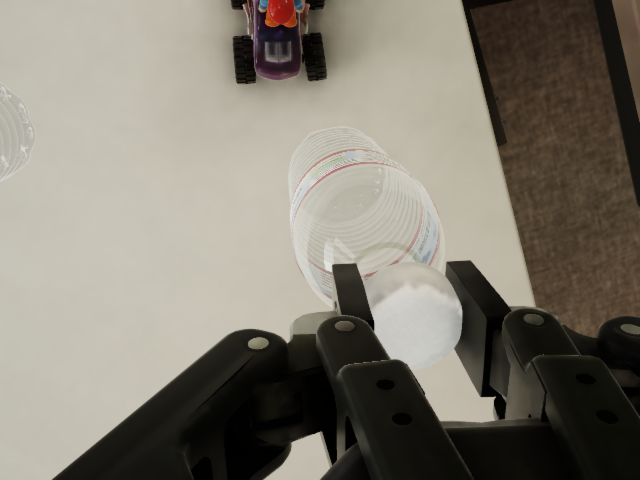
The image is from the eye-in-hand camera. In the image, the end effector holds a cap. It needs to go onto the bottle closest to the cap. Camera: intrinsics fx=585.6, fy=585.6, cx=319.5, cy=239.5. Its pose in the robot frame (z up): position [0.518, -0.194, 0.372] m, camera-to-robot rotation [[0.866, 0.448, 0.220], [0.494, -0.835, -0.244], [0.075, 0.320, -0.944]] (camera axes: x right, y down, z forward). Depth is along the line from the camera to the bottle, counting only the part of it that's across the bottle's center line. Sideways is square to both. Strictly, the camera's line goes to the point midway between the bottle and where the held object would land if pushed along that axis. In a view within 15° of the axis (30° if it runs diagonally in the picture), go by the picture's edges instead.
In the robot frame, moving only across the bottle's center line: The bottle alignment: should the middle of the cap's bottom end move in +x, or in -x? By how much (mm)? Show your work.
Move right ≈ -1.3 mm, along [0.57, 0.82, 0.00]
Move away from the camera ≈ 9.6 mm, along [0.82, -0.57, 0.00]
x: -1.3 × 0.57 + 9.6 × 0.82 = 7.1 mm
=> 7.1 mm +x
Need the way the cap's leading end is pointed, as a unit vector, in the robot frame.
[-0.02, 0.07, -1.00]
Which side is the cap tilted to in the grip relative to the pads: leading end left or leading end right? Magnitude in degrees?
0°
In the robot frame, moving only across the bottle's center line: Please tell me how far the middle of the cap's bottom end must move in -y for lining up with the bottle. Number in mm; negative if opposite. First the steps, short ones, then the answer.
Move right ≈ -1.3 mm, along [0.57, 0.82, 0.00]
Move away from the camera ≈ 9.6 mm, along [0.82, -0.57, 0.00]
y: -1.3 × 0.82 + 9.6 × -0.57 = -6.5 mm
=> 6.5
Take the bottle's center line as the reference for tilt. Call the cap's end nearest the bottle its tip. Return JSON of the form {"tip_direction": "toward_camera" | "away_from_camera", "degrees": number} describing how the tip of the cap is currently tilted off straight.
{"tip_direction": "toward_camera", "degrees": 3}
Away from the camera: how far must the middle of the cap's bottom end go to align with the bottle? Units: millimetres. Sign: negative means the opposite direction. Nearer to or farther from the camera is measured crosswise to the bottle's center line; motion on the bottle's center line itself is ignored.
9.6
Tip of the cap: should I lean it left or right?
Left.
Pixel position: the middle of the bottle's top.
[392, 291]
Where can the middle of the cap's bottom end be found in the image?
[404, 307]
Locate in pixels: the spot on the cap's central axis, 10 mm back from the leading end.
[412, 326]
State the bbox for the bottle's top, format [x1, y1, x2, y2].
[359, 260, 425, 321]
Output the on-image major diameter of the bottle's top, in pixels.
67
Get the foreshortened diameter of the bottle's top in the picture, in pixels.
60
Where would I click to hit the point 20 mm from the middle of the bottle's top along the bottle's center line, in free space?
[405, 318]
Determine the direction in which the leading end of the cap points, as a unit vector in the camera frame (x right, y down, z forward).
[-0.06, -0.39, 0.92]
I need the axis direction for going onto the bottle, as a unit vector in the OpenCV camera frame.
[-0.07, -0.32, 0.94]
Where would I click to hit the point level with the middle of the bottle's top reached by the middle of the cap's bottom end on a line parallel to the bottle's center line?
[384, 265]
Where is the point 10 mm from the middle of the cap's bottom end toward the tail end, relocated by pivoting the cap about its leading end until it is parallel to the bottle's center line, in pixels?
[412, 323]
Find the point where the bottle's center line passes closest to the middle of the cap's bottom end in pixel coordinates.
[413, 336]
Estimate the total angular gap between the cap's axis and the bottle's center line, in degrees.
4
